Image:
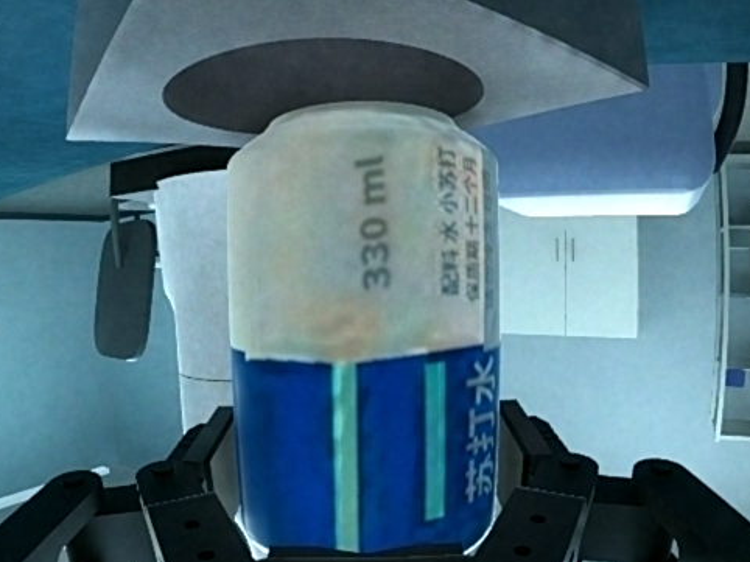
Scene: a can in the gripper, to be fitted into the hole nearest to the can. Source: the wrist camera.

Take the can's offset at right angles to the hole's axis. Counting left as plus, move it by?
8.6 mm
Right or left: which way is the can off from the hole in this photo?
It's off to the right.
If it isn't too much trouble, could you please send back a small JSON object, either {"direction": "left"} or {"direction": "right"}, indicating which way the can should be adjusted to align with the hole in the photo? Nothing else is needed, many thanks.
{"direction": "left"}
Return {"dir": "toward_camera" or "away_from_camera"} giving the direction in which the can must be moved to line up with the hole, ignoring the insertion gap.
{"dir": "toward_camera"}
